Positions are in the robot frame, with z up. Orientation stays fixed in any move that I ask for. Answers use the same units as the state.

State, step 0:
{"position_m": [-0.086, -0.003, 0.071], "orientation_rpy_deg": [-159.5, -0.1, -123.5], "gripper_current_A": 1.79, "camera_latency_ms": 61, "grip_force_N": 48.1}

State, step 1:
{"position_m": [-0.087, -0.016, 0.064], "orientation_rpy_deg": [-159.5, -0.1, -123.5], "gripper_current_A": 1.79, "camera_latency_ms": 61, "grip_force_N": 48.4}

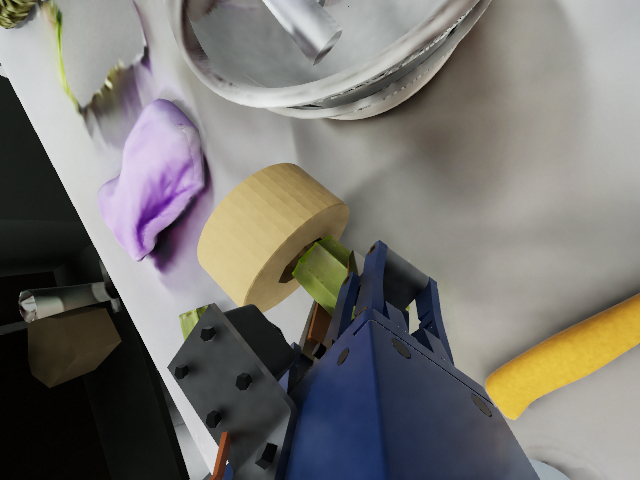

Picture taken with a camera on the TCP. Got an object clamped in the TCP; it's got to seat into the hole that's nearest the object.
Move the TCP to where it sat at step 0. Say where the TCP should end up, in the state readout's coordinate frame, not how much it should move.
[-0.086, -0.003, 0.071]
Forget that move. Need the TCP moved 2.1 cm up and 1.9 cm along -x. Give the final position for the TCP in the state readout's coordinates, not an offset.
[-0.106, -0.016, 0.085]
